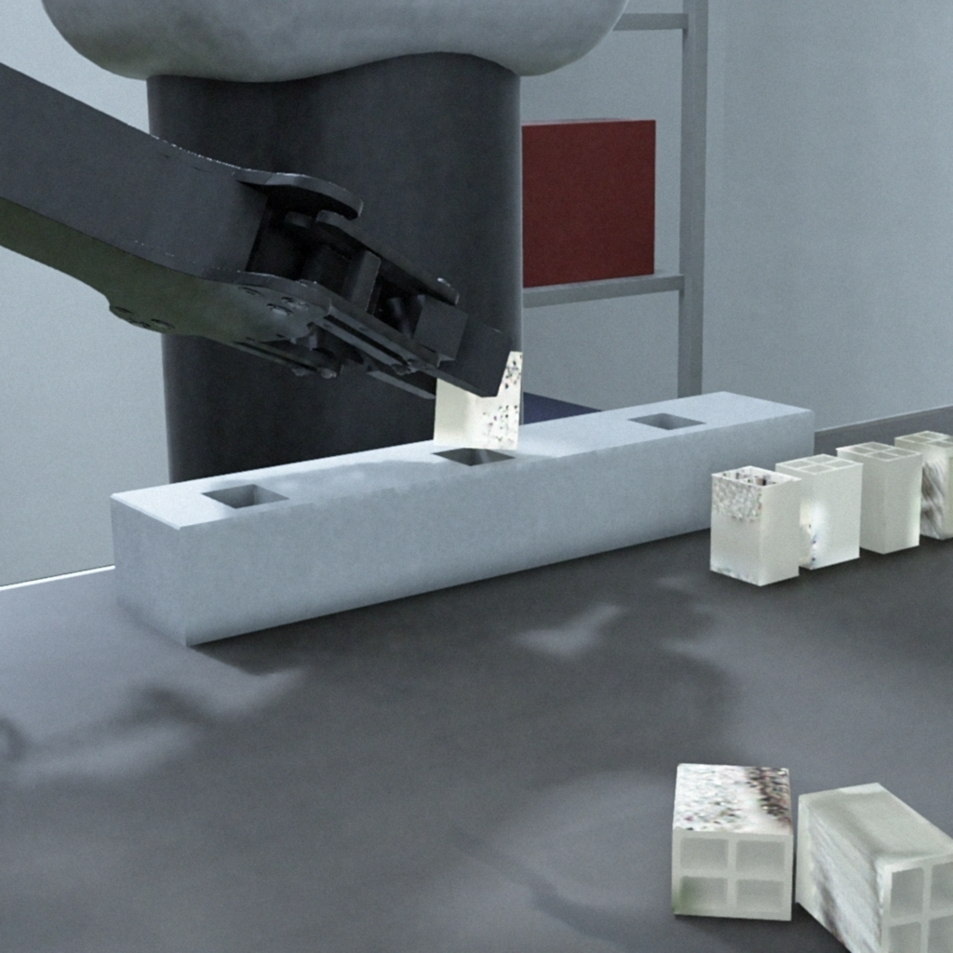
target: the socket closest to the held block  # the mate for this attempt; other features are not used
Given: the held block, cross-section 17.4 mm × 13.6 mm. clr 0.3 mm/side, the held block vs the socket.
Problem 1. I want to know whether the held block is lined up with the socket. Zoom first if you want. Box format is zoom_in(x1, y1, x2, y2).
zoom_in(380, 310, 570, 500)
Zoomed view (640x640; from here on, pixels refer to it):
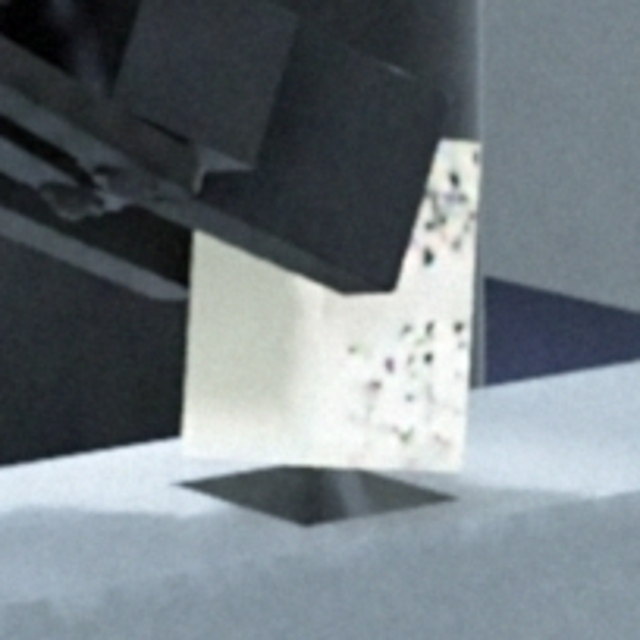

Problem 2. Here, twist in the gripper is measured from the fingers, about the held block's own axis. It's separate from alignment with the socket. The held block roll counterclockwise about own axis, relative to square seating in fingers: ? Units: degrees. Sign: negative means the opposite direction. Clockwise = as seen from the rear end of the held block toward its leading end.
3

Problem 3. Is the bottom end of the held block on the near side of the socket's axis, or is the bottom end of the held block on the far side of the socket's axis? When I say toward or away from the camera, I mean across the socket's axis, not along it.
Near side

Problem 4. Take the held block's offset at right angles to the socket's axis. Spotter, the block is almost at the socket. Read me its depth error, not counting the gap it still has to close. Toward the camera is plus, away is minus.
+2 mm

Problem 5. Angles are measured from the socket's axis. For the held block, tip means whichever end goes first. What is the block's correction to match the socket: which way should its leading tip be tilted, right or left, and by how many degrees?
Right, 4 degrees

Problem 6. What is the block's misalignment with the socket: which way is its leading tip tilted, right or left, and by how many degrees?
Left, 4 degrees

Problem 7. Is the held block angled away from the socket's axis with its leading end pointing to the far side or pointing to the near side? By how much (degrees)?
Near side, 12 degrees

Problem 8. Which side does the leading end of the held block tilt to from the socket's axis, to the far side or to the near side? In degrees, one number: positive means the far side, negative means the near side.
-12

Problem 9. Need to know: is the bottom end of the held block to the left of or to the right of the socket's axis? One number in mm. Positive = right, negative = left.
1
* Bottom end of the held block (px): [321, 463]
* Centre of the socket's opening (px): [314, 491]
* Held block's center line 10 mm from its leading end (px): [328, 328]
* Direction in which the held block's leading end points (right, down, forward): [-0.06, 1.00, 0.03]
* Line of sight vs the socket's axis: 77 degrees
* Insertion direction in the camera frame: [0.01, 0.97, 0.24]
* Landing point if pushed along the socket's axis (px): [321, 496]
